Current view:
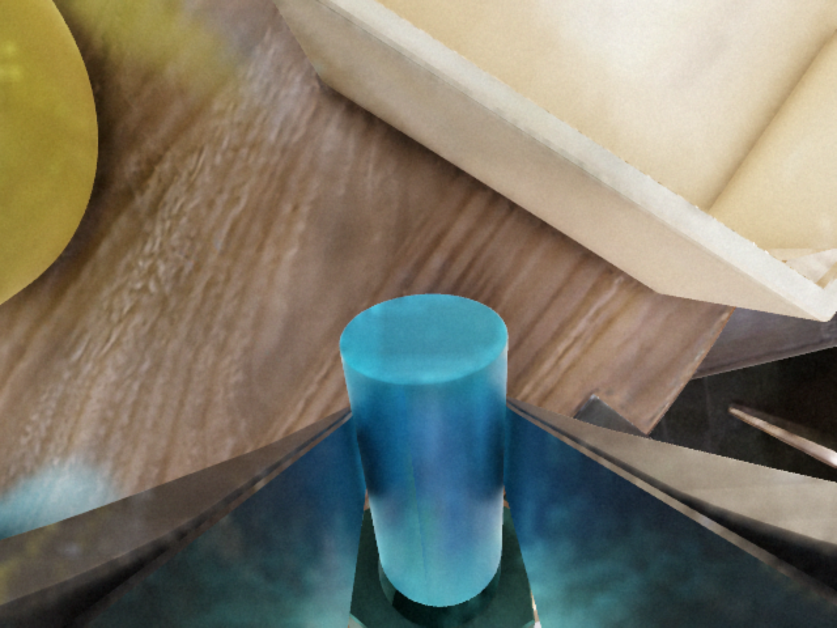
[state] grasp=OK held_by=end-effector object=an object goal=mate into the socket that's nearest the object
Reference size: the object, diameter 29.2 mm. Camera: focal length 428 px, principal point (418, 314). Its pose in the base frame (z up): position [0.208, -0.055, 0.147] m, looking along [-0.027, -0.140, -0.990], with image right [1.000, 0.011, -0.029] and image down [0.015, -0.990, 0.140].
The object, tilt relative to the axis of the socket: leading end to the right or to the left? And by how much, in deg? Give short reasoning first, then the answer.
Leading end at (439, 542)
50 mm back along its center line: (426, 374)
If it were straight, that would be at (423, 387)
The difference has a component of 4.7 px to the right
At about 5.5 px/mm, that's 4.7 / 5.5 = 0.9 mm
Its tail end leans asin(0.9 / 50) = 1° that way, so its leading end points to the left
Final answer: 1 degree left
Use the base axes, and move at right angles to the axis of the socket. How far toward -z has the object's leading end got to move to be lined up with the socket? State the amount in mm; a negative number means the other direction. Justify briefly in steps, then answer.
Move to the right ≈ -0.6 mm, along [0.99, 0.12, -0.06]
Move further from the camera ≈ -0.1 mm, along [-0.10, 0.41, -0.91]
z: -0.6 × -0.06 + -0.1 × -0.91 = 0.1 mm
Final answer: -0.1
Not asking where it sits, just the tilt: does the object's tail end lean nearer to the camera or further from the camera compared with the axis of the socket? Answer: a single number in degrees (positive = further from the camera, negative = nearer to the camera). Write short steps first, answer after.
Leading end at (439, 542)
50 mm back along its center line: (426, 374)
If it were straight, that would be at (423, 387)
The difference has a component of 13.3 px further from the camera
At about 3.69 px/mm, that's 13.3 / 3.69 = 3.6 mm
Its tail end leans asin(3.6 / 50) = 4° that way, so its leading end points nearer to the camera
Final answer: 4
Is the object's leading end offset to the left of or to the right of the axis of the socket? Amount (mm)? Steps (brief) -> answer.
Leading end at (439, 542), socket at (438, 558)
Gap along the axis ≈ 6.7 mm
Pushed straight in, it lands at (441, 557)
Its miss has a component of 2.6 px to the right
Scale that way ≈ 4.01 px/mm
Offset = 2.6 / 4.01 = 0.6 mm
Final answer: 0.6 mm right
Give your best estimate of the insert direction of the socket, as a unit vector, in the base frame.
[0.08, -0.90, -0.42]
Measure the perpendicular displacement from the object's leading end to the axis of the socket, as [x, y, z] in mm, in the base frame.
[-0.6, -0.1, 0.2]
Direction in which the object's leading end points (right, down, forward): [0.07, 0.88, 0.48]
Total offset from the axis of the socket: 0.7 mm
